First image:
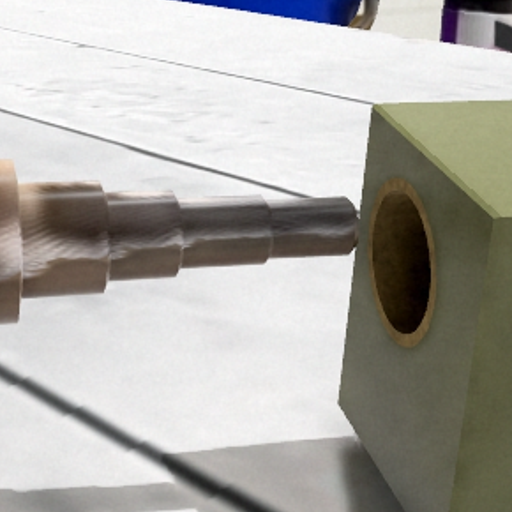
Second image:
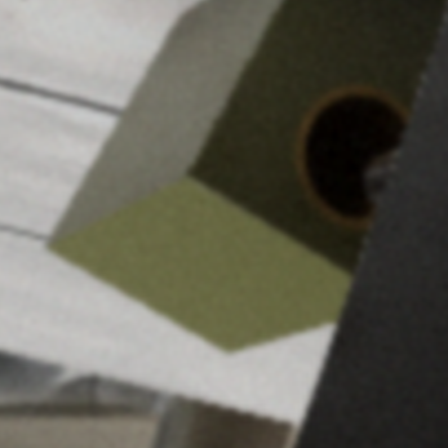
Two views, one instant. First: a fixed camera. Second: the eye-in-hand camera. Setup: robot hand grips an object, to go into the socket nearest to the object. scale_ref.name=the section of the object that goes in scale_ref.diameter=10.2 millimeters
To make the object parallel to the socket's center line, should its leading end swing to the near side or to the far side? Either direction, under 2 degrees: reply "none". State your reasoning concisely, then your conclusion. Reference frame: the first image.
Leading end at (352, 225)
30 mm back along its center line: (42, 239)
If it were straight, that would be at (44, 241)
The difference has a component of 2.7 px to the far side
At about 1.46 px/mm, that's 2.7 / 1.46 = 1.8 mm
Its rear end leans asin(1.8 / 30) = 3° that way, so its leading end points to the near side
Answer: far side
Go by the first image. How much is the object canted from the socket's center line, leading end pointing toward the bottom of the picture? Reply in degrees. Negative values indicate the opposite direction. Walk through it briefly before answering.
Leading end at (352, 225)
30 mm back along its center line: (42, 239)
If it were straight, that would be at (44, 241)
The difference has a component of 2.4 px toward the top of the picture
At about 10.92 px/mm, that's 2.4 / 10.92 = 0.2 mm
Its rear end leans asin(0.2 / 30) = 0° that way
Answer: 0
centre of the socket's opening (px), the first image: (399, 261)
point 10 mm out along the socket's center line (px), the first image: (303, 267)
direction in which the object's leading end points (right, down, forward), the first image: [0.98, -0.03, 0.21]
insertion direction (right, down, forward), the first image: [0.96, -0.02, 0.27]
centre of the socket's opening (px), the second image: (362, 156)
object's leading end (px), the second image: (383, 182)
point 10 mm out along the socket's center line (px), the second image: (403, 138)
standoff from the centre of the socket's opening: 4.6 mm
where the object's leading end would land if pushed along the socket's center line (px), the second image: (364, 190)
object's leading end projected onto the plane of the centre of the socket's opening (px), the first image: (395, 223)
